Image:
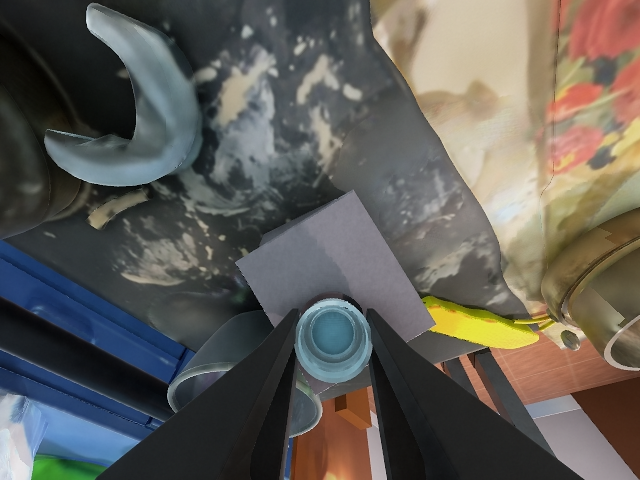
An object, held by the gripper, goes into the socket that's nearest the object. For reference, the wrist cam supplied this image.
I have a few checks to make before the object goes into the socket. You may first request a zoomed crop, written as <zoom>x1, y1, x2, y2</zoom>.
<zoom>240, 260, 390, 410</zoom>
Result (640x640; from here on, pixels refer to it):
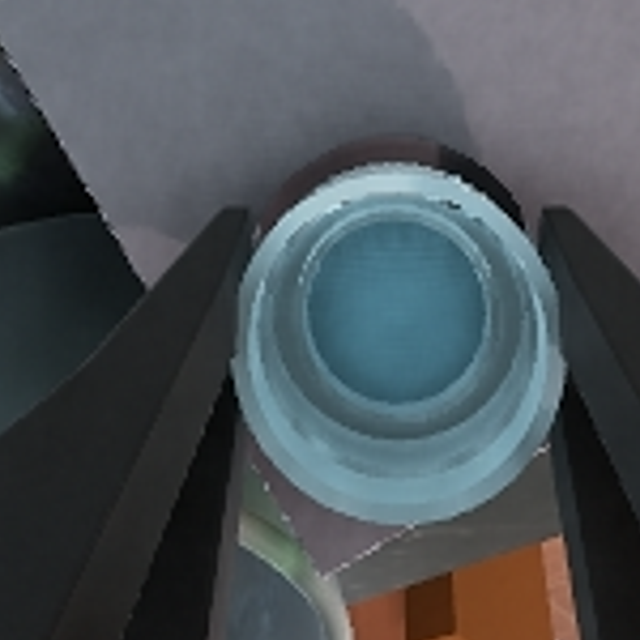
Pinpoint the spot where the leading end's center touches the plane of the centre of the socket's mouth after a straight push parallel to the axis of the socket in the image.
(395, 284)
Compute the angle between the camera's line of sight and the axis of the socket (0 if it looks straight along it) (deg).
20.1
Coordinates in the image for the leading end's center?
(396, 303)
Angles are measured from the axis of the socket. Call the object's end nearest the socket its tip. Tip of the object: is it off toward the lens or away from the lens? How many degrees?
Away from the lens, 7.9°
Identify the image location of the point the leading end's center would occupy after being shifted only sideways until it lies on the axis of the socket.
(393, 301)
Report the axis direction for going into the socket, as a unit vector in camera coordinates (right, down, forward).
[0.04, 0.00, 1.00]
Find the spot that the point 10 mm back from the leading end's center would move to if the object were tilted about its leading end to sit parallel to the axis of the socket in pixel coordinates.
(397, 341)
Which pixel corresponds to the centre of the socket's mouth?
(393, 283)
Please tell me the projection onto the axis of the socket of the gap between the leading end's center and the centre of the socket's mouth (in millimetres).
5.4
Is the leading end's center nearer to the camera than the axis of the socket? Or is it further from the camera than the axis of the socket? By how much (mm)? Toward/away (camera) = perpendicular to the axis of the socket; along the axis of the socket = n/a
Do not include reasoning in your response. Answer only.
0.2 mm further
